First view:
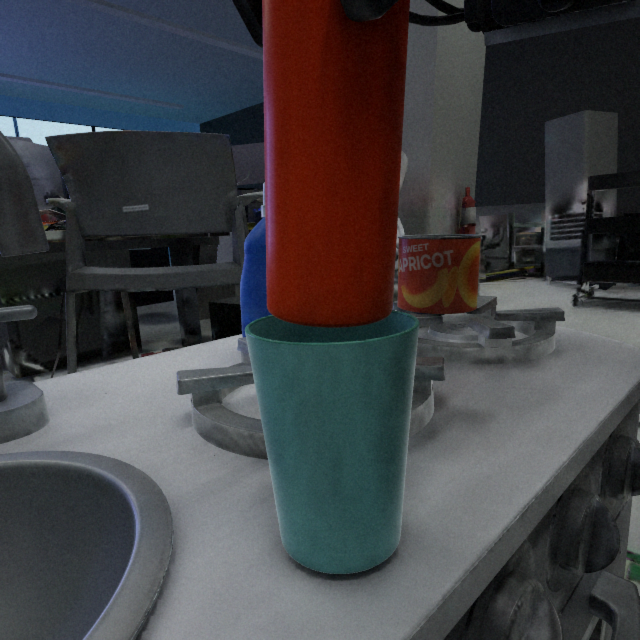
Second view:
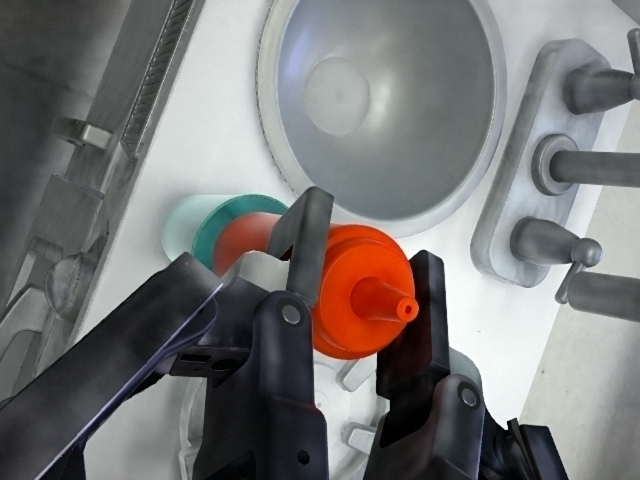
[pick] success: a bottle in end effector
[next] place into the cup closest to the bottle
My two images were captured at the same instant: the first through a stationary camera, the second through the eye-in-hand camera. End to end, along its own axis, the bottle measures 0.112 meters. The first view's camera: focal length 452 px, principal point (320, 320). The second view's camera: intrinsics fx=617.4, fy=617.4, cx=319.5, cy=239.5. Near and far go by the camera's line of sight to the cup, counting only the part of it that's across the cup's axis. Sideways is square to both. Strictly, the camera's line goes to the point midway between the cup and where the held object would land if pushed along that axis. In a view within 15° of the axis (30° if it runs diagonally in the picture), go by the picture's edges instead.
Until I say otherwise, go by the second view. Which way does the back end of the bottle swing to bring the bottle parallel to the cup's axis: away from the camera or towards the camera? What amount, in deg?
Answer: Away, 7°
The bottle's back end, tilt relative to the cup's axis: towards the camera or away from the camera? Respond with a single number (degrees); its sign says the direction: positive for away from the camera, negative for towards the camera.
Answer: -7
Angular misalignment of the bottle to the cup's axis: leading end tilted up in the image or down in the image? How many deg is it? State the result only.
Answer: Down, 1°
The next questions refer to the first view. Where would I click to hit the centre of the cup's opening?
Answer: (331, 322)
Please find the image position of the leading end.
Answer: (329, 309)
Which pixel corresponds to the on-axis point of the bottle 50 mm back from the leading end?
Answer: (333, 115)
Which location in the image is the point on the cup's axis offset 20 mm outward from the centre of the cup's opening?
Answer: (328, 250)
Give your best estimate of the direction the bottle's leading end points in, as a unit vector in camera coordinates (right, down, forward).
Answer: [-0.01, 0.95, 0.30]
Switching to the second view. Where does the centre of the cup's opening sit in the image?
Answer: (252, 256)
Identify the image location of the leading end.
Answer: (256, 257)
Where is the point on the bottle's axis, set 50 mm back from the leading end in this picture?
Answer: (304, 274)
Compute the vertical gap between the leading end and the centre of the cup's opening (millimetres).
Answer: 4 mm
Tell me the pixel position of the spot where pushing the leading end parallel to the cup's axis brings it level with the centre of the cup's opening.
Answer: (252, 255)
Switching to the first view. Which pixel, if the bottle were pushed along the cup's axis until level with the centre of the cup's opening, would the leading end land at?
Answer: (330, 322)
